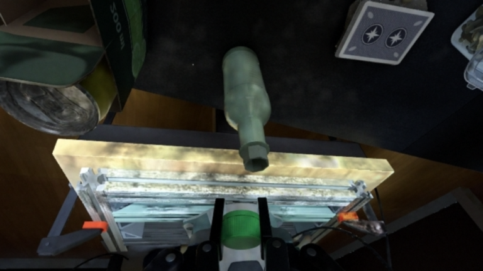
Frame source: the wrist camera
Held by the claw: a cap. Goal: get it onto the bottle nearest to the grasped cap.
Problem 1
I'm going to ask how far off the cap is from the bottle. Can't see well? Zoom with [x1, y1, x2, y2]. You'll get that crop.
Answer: [160, 130, 290, 260]
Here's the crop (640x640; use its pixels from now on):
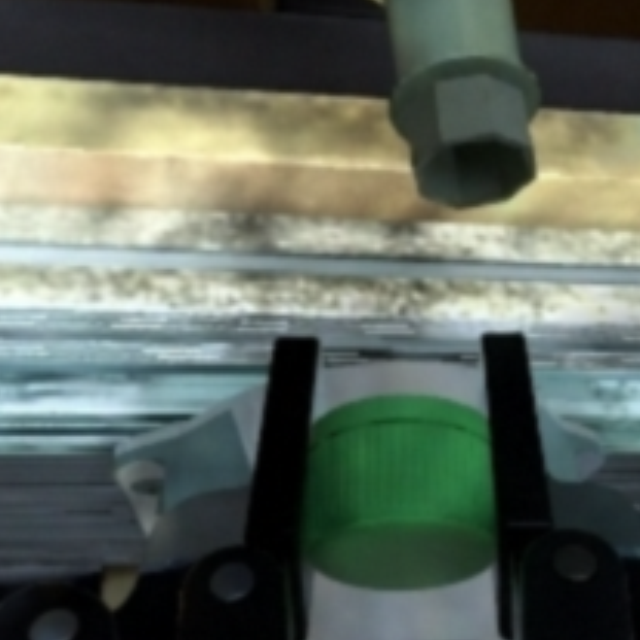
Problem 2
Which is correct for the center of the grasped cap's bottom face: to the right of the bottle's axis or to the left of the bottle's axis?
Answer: Left
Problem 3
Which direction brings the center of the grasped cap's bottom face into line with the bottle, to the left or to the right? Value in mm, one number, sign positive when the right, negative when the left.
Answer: 16
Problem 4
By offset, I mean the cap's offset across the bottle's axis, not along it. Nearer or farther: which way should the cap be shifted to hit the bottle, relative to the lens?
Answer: Nearer
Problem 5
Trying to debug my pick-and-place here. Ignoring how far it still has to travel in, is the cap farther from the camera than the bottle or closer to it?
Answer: Farther
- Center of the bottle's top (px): (475, 172)
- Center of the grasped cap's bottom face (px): (401, 439)
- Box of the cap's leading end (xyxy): [307, 393, 495, 479]
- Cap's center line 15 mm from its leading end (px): (403, 552)
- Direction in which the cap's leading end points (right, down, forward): [-0.02, -0.70, 0.72]
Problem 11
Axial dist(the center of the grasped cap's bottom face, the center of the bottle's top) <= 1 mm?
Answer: No
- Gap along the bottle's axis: 41 mm
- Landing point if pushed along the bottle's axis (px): (380, 192)
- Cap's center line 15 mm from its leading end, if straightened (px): (411, 553)
